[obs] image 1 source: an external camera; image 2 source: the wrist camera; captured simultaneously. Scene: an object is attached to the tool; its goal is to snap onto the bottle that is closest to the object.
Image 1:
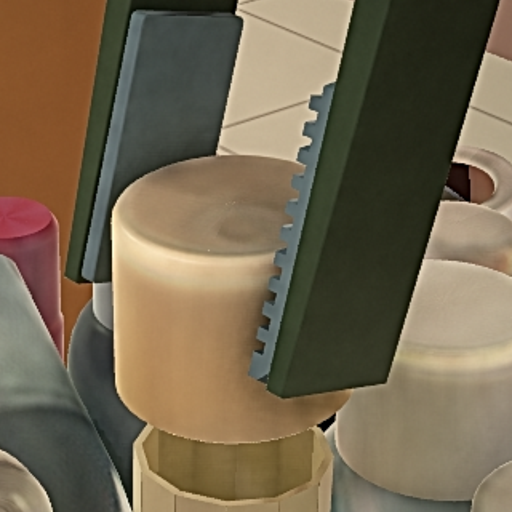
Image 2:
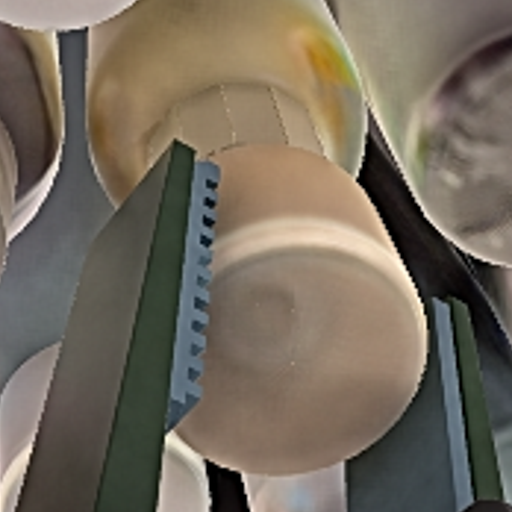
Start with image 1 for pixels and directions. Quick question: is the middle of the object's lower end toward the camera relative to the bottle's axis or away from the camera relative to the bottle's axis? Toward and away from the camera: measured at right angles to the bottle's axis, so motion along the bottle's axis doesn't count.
Toward
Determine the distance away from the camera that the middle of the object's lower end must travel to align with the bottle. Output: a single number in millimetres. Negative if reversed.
3.3
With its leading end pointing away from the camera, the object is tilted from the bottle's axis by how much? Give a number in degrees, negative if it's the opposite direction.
2
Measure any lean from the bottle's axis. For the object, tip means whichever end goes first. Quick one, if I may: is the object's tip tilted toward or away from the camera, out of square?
Away
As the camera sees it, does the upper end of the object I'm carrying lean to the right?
No
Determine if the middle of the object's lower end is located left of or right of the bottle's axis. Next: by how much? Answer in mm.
0.1 mm left
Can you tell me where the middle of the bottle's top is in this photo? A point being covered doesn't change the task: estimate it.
[233, 449]
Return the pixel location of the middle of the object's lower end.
[234, 377]
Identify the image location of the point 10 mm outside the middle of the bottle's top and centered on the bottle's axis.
[234, 399]
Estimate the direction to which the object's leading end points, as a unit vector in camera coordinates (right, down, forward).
[0.07, 0.87, 0.49]
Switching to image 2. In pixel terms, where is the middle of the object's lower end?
[259, 262]
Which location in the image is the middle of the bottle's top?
[252, 234]
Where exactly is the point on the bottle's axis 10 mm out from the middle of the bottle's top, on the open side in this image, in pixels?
[259, 262]
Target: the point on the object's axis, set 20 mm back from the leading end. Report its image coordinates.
[279, 322]
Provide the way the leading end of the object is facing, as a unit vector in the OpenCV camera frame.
[-0.18, -0.43, 0.88]
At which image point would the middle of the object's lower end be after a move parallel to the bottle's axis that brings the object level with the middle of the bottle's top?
[249, 217]
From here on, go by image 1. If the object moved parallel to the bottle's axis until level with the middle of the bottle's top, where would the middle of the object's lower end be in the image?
[232, 460]
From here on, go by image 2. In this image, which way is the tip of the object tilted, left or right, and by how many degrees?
Left, 3 degrees
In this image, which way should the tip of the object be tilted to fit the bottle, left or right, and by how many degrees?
Right, 3 degrees
